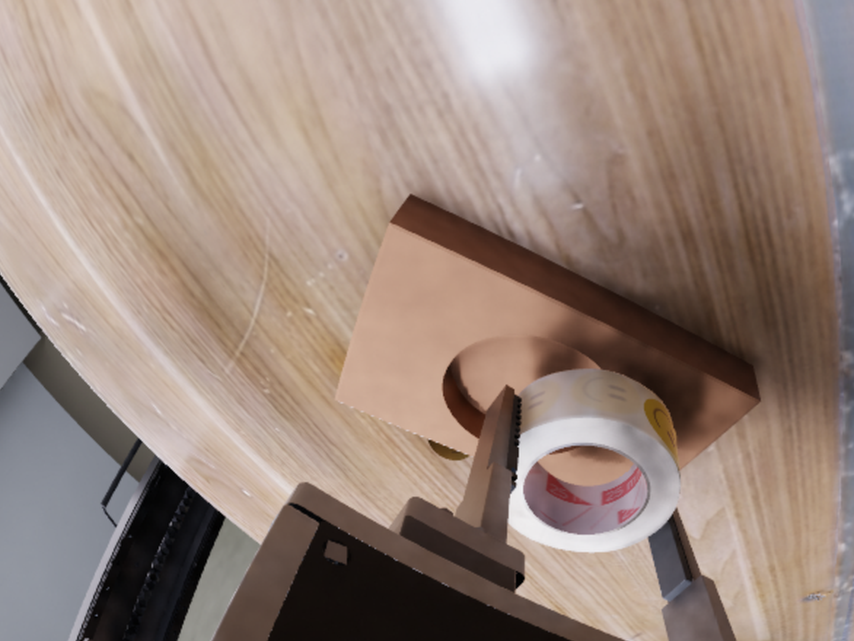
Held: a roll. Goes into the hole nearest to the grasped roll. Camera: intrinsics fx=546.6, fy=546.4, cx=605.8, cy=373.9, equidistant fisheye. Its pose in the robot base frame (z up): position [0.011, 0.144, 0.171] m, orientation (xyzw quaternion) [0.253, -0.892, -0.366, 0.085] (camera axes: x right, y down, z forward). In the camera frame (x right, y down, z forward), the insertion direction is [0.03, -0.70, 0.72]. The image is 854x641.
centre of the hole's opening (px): (527, 401)
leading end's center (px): (589, 439)
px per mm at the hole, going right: 2.5
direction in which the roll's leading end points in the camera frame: [0.01, -0.53, 0.85]
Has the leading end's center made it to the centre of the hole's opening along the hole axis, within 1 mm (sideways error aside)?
no
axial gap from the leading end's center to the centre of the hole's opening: 16 mm
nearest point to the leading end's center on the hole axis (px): (522, 432)
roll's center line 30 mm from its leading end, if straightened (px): (584, 505)
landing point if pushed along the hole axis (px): (591, 408)
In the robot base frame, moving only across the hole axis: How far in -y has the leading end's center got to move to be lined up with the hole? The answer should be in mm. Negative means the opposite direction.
-10
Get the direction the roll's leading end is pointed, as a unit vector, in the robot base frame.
[-0.09, 0.19, -0.98]
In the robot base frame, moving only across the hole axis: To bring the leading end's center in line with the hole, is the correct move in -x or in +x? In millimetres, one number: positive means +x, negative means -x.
24
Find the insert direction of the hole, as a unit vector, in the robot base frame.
[0.00, 0.00, -1.00]
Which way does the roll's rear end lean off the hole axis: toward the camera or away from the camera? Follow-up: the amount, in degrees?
toward, 12°
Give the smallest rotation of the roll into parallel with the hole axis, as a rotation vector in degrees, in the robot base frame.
[-11, -5, 0]
